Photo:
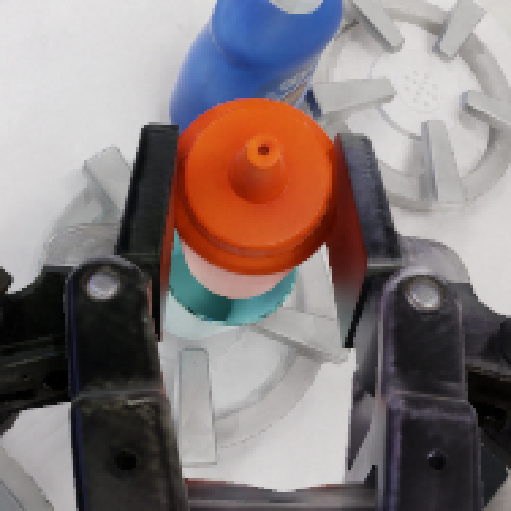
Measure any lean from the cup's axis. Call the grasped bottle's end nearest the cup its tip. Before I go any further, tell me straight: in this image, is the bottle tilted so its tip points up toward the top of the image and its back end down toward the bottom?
Yes

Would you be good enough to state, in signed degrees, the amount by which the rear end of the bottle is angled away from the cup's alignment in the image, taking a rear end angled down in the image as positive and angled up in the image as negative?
+9°

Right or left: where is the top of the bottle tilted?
left

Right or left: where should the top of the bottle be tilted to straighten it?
right
